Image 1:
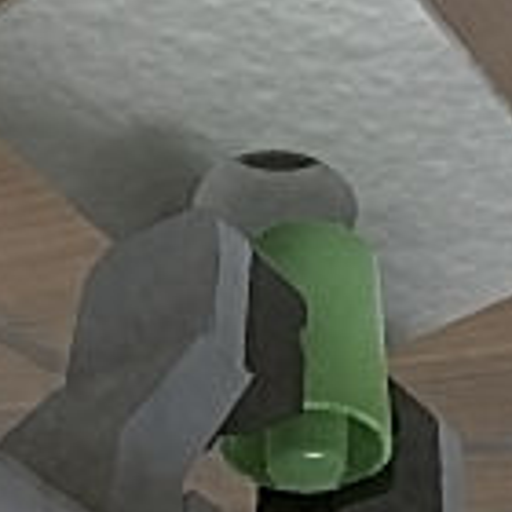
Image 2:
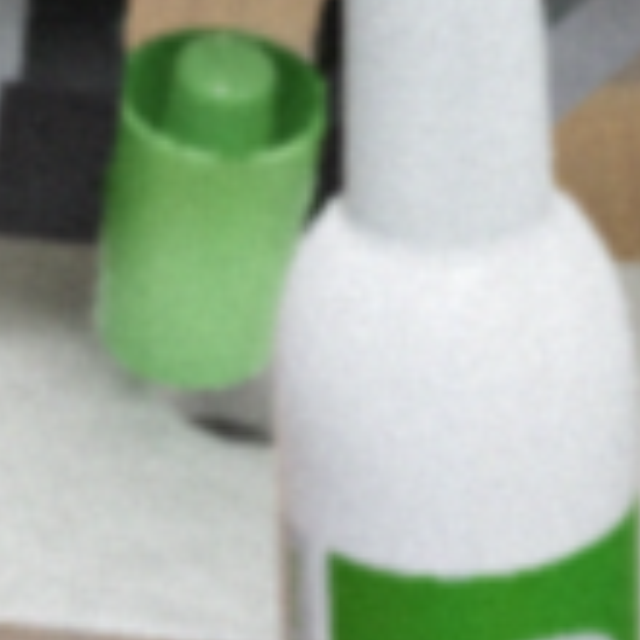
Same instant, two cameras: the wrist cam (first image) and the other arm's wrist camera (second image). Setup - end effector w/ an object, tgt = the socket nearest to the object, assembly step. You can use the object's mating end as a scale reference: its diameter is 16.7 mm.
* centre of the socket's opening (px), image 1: [275, 211]
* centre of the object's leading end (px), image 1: [307, 264]
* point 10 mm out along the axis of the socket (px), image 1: [272, 277]
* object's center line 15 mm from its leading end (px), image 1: [306, 375]
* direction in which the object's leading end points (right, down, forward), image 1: [0.01, -0.67, 0.74]
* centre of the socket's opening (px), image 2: [250, 363]
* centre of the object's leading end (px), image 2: [189, 324]
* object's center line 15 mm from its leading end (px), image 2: [209, 183]
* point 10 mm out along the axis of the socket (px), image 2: [271, 275]
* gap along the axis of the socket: 3.8 mm
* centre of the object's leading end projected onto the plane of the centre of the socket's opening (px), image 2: [181, 357]
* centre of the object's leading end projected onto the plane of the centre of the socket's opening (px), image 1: [307, 240]
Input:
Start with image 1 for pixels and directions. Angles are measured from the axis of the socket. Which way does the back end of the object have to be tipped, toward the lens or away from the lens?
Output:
Toward the lens
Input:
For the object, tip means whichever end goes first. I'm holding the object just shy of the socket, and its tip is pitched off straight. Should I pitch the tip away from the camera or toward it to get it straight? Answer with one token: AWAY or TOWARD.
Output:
AWAY
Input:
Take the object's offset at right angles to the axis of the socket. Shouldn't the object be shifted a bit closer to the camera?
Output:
Yes
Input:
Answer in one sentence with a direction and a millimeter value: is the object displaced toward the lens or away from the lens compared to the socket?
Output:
It is displaced 4.5 mm away from the lens.
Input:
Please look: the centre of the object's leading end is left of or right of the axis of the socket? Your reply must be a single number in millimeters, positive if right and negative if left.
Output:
3.7
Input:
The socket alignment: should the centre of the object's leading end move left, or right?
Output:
left
